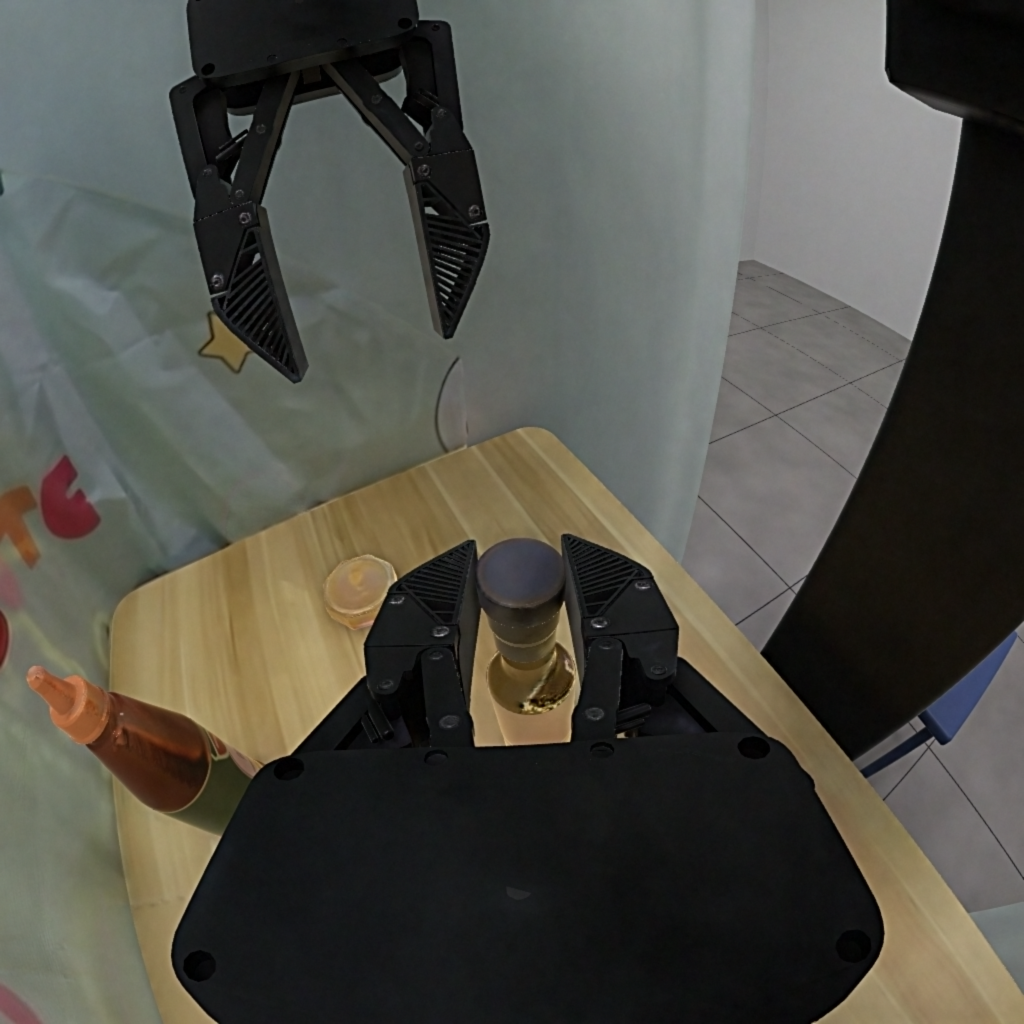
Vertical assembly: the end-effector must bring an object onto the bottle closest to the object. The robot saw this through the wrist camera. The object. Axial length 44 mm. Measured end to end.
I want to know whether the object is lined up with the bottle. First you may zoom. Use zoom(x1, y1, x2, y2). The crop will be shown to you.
zoom(400, 510, 610, 720)
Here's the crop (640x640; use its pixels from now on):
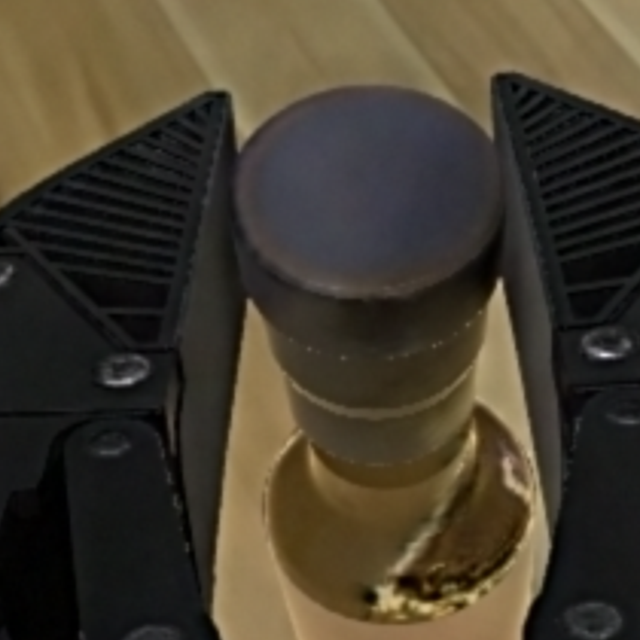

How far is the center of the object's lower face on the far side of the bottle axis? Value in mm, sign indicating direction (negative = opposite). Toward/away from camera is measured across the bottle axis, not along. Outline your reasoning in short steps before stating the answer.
Lower end at x=381, y=384, bottle at x=388, y=414
Gap along the axis ≈ 14.5 mm
Pushed straight on, it lands at x=387, y=432
Its miss has a component of 17.5 px closer to the camera
Scale that way ≈ 5.88 px/mm
Offset = 17.5 / 5.88 = 3.0 mm
Final answer: -3.0

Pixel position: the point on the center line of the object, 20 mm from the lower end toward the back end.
x=373, y=303

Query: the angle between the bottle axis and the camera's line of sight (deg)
29

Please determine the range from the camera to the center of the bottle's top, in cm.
23.0 cm

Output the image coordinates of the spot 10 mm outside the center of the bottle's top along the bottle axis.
x=384, y=381

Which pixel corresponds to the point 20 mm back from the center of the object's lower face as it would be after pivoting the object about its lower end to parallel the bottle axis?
x=371, y=307
